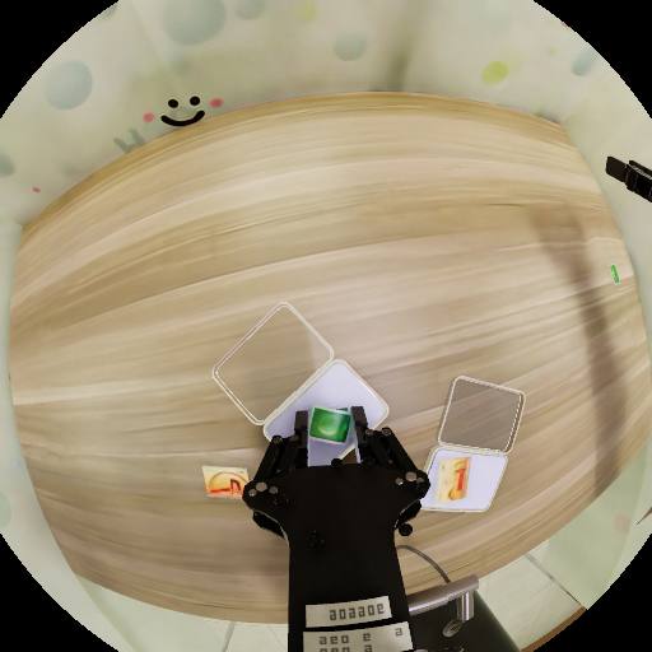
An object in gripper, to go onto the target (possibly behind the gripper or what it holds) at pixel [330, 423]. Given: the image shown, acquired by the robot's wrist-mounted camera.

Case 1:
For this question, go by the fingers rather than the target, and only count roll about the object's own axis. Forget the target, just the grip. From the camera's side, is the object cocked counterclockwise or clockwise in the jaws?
clockwise

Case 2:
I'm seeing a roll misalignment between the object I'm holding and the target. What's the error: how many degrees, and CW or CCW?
19° CW
